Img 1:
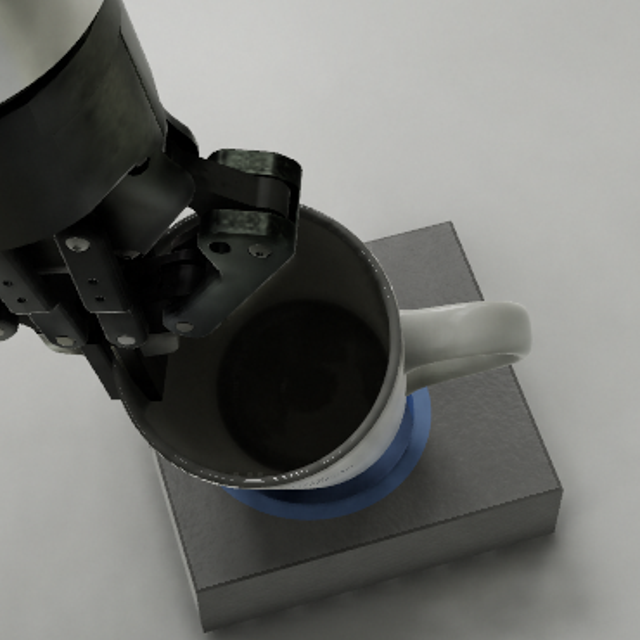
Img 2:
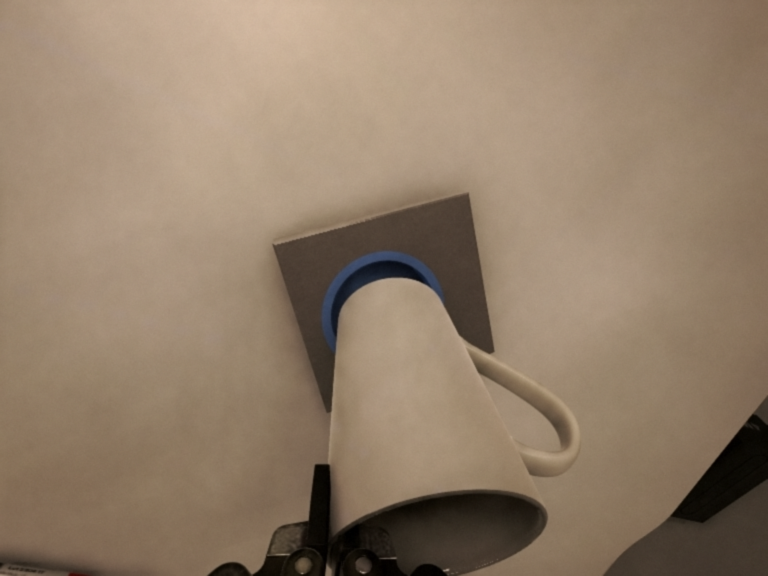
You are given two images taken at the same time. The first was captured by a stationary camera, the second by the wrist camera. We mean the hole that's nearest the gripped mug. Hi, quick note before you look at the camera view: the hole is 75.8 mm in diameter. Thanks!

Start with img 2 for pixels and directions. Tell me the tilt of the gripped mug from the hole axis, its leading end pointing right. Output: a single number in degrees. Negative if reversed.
7
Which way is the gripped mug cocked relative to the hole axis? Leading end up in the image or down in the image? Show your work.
Leading end at (391, 320)
50 mm back along its center line: (403, 381)
If it were straight, that would be at (418, 348)
The difference has a component of 34.8 px down in the image
At about 1.73 px/mm, that's 34.8 / 1.73 = 20.1 mm
Its tail end leans asin(20.1 / 50) = 24° that way, so its leading end points up in the image
=> up
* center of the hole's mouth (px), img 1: (310, 411)
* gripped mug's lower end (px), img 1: (309, 391)
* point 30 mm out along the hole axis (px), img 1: (308, 369)
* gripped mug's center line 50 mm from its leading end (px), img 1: (290, 374)
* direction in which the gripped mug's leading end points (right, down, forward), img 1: [0.09, 0.11, 0.99]
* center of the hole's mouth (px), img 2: (385, 314)
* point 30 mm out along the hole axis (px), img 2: (398, 328)
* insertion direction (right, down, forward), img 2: [-0.26, -0.21, 0.94]
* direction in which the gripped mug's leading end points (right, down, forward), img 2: [-0.12, -0.59, 0.80]
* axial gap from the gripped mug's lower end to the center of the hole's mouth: 14.8 mm
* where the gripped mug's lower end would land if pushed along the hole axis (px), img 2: (385, 314)
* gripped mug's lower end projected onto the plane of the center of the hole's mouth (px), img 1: (310, 411)
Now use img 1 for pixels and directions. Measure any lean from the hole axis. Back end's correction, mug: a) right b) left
a
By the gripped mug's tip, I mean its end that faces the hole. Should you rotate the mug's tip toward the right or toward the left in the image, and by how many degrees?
Toward the left, 7°
